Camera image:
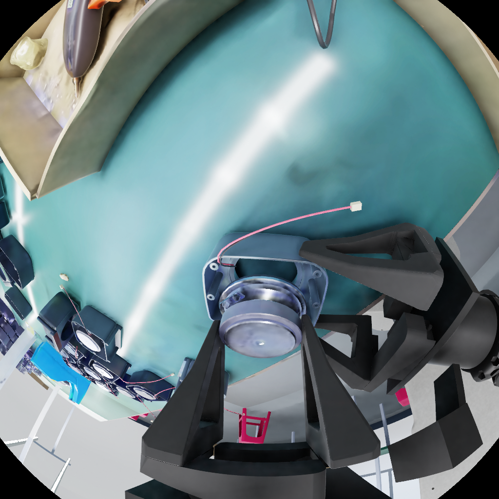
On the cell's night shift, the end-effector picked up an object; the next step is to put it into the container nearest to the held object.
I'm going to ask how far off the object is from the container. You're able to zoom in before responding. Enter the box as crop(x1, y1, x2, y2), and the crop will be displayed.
crop(120, 160, 370, 410)
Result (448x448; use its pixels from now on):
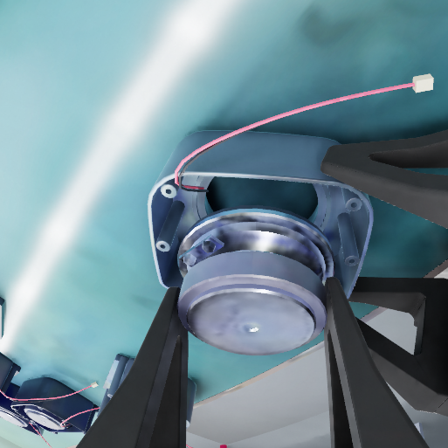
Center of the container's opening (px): (257, 245)
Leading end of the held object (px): (256, 262)
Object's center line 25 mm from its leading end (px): (250, 325)
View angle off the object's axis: 50°
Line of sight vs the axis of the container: 43°
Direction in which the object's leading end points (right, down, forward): [0.11, -0.56, 0.82]
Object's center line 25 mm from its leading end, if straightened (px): (250, 321)
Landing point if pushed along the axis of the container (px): (257, 245)

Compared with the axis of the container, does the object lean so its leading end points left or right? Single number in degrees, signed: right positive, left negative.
0

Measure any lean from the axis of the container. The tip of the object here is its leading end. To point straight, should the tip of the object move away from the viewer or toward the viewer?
away
